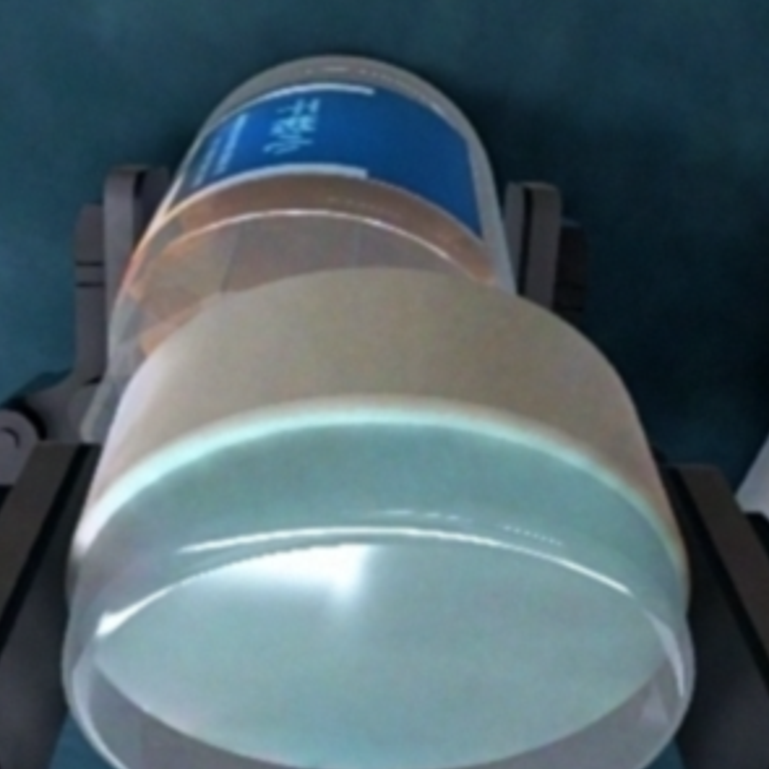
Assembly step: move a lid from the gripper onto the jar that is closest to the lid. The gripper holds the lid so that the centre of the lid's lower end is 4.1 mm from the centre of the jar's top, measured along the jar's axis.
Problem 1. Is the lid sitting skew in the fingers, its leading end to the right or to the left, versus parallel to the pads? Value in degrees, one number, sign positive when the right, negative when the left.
0
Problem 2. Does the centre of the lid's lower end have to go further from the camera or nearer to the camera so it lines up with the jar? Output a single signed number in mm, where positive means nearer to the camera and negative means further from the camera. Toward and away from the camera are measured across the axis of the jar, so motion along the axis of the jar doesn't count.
-4
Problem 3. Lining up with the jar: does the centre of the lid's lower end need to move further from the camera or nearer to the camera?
further
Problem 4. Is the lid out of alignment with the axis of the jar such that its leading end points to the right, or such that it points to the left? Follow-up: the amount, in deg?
left, 2°
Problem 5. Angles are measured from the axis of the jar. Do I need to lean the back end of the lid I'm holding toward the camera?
Yes.
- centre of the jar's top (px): (305, 474)
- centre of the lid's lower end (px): (374, 481)
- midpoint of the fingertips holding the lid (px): (373, 507)
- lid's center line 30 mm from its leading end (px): (375, 703)
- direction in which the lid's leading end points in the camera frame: [0.01, -0.61, 0.79]
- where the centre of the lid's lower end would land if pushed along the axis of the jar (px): (374, 460)
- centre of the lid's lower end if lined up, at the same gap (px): (302, 496)
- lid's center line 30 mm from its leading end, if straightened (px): (369, 694)
